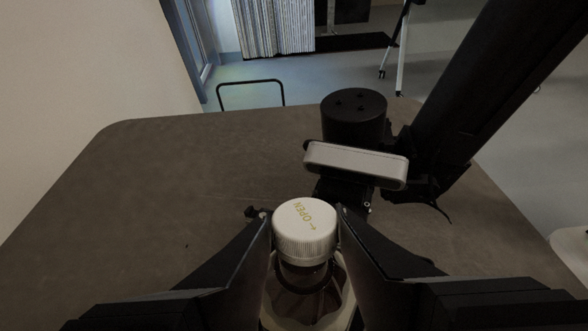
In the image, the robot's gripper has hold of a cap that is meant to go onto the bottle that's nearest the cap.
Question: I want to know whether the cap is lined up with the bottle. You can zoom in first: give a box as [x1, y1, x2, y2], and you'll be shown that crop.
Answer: [260, 190, 360, 290]
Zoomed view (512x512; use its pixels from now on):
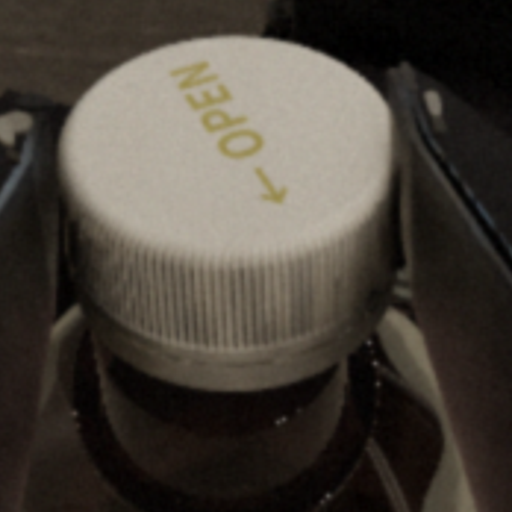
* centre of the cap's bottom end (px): (234, 259)
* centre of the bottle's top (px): (219, 307)
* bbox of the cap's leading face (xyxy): [73, 150, 397, 393]
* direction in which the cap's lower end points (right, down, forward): [0.06, 0.87, 0.48]
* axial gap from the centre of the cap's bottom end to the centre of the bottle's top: 5.5 mm
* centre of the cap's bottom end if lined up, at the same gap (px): (217, 277)
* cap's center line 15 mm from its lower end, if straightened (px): (230, 164)
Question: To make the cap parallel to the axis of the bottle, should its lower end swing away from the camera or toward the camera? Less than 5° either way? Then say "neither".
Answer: away
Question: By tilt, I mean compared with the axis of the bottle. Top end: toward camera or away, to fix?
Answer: toward
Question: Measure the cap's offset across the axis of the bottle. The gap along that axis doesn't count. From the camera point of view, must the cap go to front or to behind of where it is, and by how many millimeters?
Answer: To front, 1.8 mm
